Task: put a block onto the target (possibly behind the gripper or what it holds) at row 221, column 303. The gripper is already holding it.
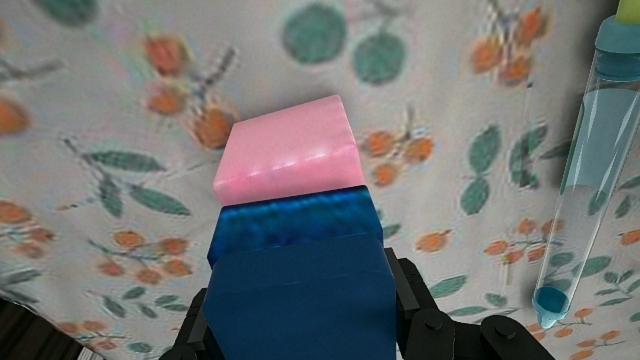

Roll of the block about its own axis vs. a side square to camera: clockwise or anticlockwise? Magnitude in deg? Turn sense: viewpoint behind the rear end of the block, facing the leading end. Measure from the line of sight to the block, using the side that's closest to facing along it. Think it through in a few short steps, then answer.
Across its leading end, its midline runs from [239, 258] to [370, 237]
Square to the camera, that would run from [238, 252] to [370, 242]
So it's rolled about 6° anticlockwise
Answer: 6° anticlockwise
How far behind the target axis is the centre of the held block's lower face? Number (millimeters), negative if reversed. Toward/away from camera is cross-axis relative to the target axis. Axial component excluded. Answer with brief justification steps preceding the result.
Leading end at [305, 247], target at [303, 221]
Gap along the axis ≈ 15.1 mm
Pushed straight on, it lands at [304, 226]
Its miss has a component of 4.5 px away from the viewer
Scale that way ≈ 1.42 px/mm
Offset = 4.5 / 1.42 = 3.2 mm
Answer: 3.2
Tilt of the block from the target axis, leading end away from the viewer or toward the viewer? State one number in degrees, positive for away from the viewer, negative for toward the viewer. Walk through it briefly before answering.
Leading end at [305, 247]
30 mm back along its center line: [308, 298]
If it were straight, that would be at [307, 302]
The difference has a component of 3.8 px toward the viewer
At about 1.48 px/mm, that's 3.8 / 1.48 = 2.6 mm
Its rear end leans asin(2.6 / 30) = 5° that way, so its leading end points away from the viewer
Answer: 5
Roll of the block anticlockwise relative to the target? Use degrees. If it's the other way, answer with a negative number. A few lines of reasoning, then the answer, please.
Across its leading end, its midline runs from [239, 258] to [370, 237]
Matched to the target, that would run from [242, 264] to [369, 230]
So it's rolled about 8° clockwise
Answer: -8
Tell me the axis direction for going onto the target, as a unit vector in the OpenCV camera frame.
[-0.07, -0.58, 0.81]
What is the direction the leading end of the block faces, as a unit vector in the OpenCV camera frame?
[-0.08, -0.50, 0.86]
